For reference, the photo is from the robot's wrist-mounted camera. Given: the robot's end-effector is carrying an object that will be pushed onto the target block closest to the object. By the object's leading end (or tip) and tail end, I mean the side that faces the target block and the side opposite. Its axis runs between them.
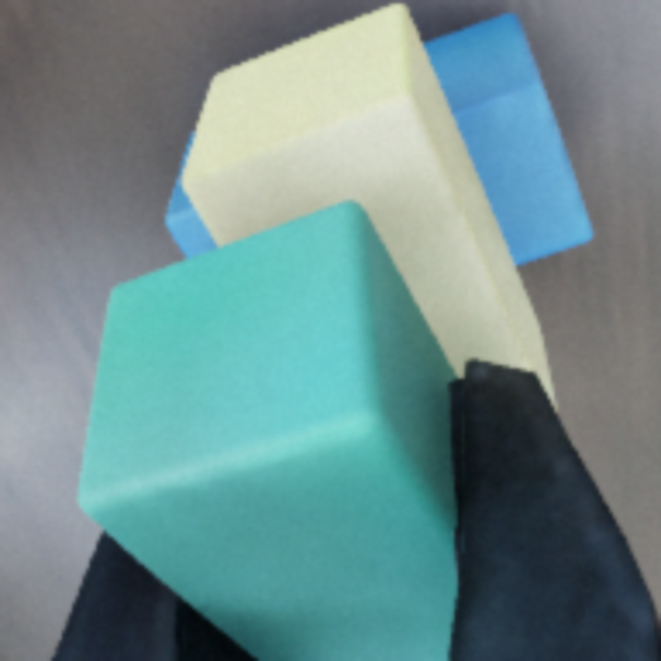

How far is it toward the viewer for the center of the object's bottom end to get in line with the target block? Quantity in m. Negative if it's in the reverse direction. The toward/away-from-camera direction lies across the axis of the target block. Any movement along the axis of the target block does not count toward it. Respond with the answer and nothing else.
0.0048

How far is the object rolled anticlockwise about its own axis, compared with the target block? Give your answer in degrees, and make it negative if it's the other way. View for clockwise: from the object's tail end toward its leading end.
0

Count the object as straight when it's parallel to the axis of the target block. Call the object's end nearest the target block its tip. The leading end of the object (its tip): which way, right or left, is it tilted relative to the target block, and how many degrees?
Left, 4°

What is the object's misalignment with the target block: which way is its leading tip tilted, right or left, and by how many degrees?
Left, 4 degrees

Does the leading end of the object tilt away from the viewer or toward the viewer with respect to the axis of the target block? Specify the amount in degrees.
Toward, 6°

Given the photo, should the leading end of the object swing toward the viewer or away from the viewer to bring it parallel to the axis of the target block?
Away

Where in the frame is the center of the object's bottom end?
(343, 406)

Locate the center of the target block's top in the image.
(393, 336)

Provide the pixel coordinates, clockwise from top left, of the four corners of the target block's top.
(172, 182), (412, 91), (569, 456), (378, 511)

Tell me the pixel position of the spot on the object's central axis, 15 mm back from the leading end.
(349, 506)

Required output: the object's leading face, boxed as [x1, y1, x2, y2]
[105, 188, 526, 551]

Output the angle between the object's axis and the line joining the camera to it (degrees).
50°

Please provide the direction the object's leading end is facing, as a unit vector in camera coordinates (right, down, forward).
[-0.08, -0.64, 0.77]

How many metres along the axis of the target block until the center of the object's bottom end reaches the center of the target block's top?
0.0078 m

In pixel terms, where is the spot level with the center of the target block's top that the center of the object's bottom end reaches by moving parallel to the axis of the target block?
(344, 364)

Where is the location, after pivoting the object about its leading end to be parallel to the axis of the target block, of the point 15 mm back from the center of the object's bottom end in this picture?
(340, 498)
